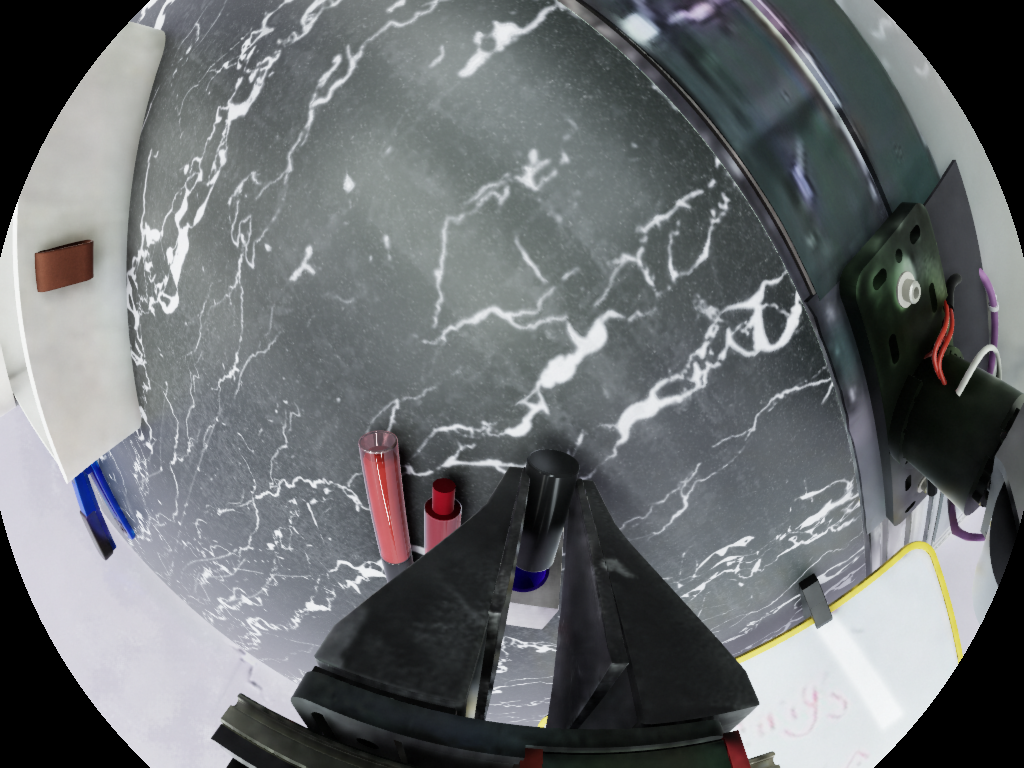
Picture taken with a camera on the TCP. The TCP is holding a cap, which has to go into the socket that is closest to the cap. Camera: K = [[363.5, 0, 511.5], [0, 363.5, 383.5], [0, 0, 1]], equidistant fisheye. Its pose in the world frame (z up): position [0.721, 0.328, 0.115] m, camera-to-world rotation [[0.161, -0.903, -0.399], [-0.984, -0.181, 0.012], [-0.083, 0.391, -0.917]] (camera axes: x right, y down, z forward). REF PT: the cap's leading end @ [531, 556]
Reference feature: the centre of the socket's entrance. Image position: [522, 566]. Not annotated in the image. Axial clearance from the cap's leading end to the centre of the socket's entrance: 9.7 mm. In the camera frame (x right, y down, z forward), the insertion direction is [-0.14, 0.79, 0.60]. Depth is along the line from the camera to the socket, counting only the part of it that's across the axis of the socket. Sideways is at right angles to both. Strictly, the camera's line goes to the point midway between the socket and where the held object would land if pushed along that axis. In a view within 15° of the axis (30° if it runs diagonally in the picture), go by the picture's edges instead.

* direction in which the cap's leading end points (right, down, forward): [-0.14, 0.94, 0.31]
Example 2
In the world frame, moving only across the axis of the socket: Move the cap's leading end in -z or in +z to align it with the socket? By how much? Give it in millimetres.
0 mm
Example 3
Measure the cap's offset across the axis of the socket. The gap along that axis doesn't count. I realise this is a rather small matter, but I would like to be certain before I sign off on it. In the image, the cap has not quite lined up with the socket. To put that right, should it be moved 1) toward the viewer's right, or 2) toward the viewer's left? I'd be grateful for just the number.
2
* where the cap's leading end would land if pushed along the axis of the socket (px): [526, 567]
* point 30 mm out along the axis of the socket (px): [537, 527]
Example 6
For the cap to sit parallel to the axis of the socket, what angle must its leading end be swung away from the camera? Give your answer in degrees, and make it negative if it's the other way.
18
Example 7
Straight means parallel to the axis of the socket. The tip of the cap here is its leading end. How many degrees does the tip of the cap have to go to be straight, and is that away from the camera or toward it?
18°, away from the camera
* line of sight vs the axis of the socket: 26°
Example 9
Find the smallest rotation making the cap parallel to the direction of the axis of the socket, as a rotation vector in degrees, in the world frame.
[0, -19, -2]
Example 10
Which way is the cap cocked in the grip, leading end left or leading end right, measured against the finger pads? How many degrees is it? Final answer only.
left, 2°
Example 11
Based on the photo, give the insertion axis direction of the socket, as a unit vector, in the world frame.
[-0.97, 0.00, -0.23]
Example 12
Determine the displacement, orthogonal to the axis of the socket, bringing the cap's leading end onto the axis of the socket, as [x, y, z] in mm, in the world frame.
[0.0, 1.7, -0.1]
